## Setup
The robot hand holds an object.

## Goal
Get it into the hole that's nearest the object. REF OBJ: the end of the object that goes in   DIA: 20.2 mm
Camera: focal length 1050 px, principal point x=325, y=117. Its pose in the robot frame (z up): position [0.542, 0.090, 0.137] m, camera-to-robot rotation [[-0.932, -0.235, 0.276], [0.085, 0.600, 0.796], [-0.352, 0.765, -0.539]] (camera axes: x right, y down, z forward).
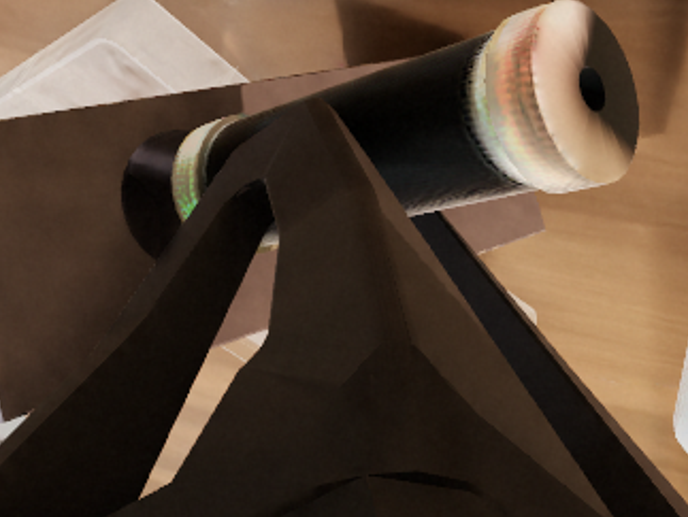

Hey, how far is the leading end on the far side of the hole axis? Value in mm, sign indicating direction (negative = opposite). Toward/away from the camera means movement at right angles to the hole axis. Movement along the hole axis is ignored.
+3.3
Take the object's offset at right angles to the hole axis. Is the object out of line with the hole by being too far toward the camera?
No
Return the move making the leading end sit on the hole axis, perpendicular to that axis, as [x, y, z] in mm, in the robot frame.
[1.7, -1.9, 2.2]
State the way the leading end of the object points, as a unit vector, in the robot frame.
[0.78, 0.62, 0.05]
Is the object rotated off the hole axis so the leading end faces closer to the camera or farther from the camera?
Closer
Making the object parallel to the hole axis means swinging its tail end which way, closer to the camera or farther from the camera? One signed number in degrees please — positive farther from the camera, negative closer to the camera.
-5
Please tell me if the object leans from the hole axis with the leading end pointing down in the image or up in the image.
Up
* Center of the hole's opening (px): x=185, y=199
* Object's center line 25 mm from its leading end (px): x=345, y=157
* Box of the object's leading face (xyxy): [168, 124, 276, 258]
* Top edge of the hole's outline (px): x=163, y=131
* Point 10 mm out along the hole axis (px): x=222, y=186
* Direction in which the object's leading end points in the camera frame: [-0.70, 0.22, 0.68]
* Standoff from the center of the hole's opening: 5.6 mm
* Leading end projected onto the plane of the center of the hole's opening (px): x=204, y=197
